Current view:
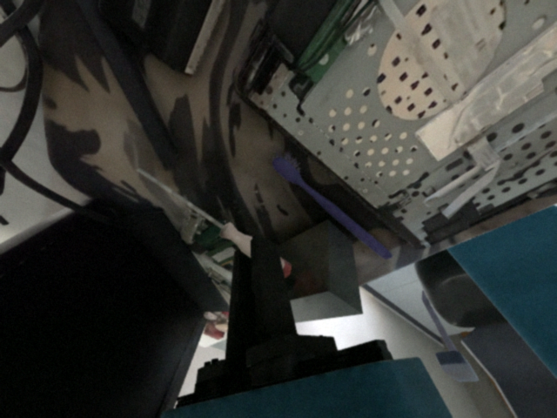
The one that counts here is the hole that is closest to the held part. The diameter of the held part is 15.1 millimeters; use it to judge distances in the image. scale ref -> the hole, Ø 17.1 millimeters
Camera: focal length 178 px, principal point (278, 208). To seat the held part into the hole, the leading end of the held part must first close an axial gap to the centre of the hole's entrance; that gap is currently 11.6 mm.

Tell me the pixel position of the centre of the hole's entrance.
(288, 282)

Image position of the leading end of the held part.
(286, 271)

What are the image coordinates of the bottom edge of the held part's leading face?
(282, 279)

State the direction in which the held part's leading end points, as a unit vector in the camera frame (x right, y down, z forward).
[0.73, 0.61, 0.33]

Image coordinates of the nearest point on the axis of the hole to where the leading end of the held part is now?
(279, 277)

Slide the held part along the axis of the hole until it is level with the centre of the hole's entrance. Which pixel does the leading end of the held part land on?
(295, 277)

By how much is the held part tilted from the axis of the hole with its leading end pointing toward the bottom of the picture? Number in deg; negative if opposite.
1

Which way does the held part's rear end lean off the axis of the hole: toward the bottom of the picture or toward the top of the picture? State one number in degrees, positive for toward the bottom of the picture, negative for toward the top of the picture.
-1

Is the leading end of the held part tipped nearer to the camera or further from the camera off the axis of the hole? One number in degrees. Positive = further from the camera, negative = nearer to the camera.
-1

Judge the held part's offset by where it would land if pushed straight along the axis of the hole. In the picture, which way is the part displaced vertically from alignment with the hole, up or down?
Up

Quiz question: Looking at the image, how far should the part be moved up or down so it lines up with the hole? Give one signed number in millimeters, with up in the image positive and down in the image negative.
-7.3 mm

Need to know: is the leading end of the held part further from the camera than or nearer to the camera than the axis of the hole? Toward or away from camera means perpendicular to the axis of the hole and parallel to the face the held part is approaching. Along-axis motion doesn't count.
nearer

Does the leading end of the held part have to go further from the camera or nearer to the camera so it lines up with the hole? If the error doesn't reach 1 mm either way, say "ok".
further
